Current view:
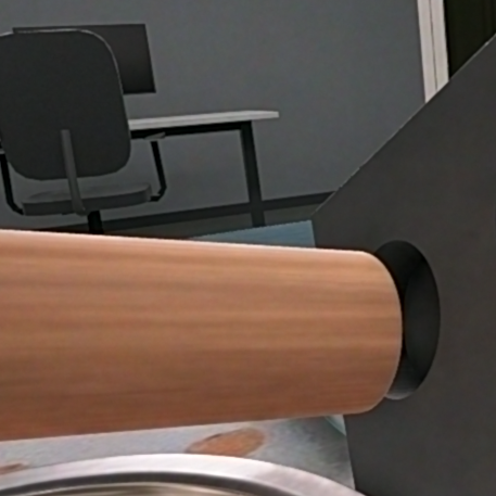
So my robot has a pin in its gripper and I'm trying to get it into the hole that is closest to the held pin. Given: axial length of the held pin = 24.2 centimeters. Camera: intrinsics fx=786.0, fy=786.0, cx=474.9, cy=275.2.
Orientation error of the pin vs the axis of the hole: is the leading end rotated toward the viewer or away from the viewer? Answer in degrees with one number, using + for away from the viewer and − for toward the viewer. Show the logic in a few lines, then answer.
If it were straight, the pin would be seen about 59° from end-on
It's seen about 60° from end-on
Its tail end leans 60 - 59 = 1° away from the viewer, so its leading end points toward the viewer
=> -1
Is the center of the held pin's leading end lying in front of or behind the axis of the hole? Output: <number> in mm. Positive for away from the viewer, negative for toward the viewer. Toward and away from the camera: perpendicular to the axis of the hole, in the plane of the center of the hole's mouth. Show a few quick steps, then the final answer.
Leading end at (362, 332), hole at (394, 319)
Gap along the axis ≈ 8.9 mm
Pushed straight in, it lands at (406, 331)
Its miss has a component of 12.8 px toward the viewer
Scale that way ≈ 3.15 px/mm
Offset = 12.8 / 3.15 = 4.1 mm
=> -4.1
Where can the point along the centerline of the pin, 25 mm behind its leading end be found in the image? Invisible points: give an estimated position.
(212, 334)
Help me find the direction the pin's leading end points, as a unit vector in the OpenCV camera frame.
[0.78, 0.03, 0.62]
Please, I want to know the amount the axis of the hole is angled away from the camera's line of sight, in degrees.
57
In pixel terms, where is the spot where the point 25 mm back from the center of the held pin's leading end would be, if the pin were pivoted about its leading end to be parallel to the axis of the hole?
(213, 334)
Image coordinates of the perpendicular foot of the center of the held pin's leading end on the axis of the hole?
(350, 319)
